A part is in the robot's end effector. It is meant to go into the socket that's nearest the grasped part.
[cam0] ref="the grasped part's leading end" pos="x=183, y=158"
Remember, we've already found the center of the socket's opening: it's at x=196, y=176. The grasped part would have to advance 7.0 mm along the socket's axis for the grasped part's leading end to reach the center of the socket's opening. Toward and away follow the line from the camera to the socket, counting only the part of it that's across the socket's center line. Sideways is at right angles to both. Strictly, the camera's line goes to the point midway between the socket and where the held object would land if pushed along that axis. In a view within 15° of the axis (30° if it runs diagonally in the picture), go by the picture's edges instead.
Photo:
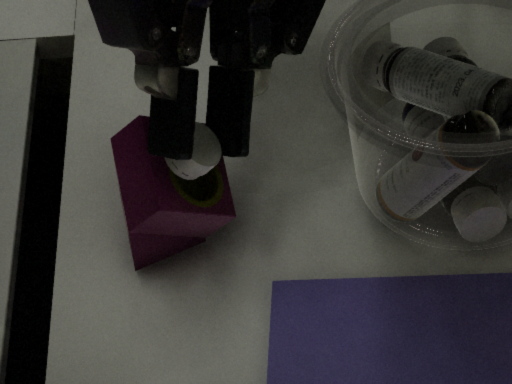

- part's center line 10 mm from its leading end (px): x=196, y=147
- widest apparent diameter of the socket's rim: 54 px
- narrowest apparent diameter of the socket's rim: 38 px
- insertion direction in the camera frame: [-0.60, 0.41, 0.69]
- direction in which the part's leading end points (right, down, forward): [-0.61, 0.43, 0.67]
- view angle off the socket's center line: 45°
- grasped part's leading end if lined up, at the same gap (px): x=205, y=169
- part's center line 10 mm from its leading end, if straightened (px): x=196, y=148
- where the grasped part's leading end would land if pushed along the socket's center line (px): x=173, y=165

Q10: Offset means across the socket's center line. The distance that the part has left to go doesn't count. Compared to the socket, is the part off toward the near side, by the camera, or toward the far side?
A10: Toward the near side, 6.7 mm.

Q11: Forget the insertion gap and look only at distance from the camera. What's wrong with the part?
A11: Too close to the camera.
